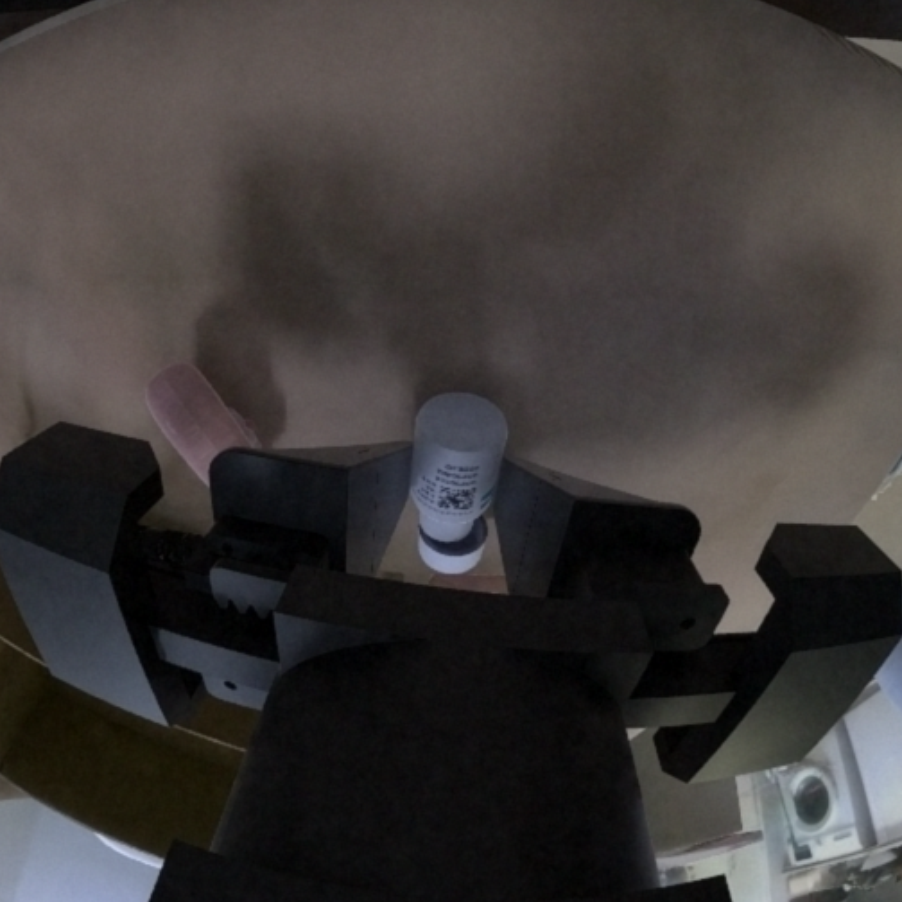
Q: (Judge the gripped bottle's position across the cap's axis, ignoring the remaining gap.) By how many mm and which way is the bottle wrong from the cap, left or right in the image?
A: 3.0 mm left
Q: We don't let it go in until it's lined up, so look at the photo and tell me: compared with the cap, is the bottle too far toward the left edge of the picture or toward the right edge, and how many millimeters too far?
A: Toward the left edge, 3.0 mm
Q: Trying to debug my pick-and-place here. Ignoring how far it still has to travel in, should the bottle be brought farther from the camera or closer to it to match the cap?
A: Closer
